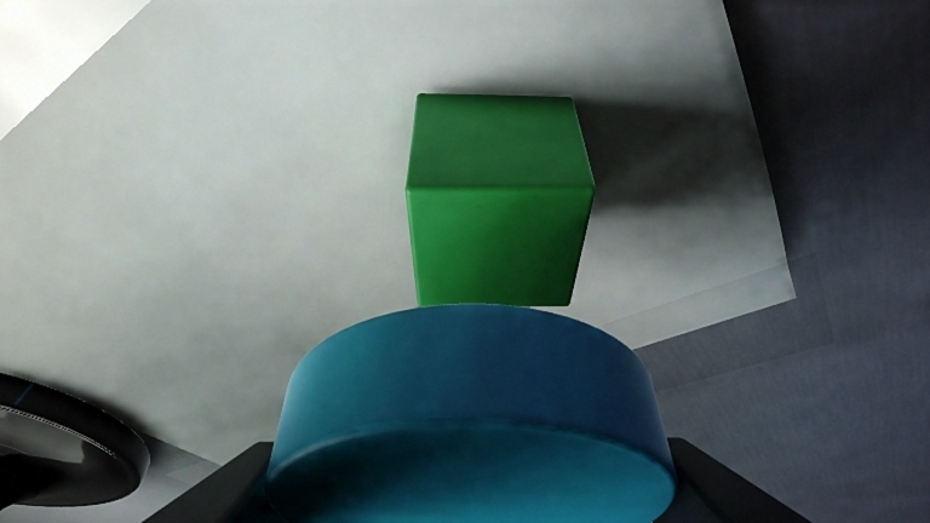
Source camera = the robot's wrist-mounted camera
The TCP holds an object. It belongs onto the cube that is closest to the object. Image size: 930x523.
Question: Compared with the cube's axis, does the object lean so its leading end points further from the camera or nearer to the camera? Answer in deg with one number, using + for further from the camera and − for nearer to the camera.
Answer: -1
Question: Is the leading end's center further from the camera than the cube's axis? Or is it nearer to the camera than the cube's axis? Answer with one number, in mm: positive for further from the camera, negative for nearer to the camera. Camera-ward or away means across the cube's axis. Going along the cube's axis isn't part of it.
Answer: 11
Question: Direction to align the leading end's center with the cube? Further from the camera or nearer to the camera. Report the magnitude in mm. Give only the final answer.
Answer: 11 mm nearer
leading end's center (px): (470,407)
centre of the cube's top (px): (496,255)
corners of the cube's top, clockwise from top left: (402,187), (599,187), (571,309), (415,309)
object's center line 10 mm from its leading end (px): (470,476)
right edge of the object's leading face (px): (647,403)
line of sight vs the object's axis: 64°
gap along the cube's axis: 20 mm
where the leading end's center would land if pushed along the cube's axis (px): (469,301)
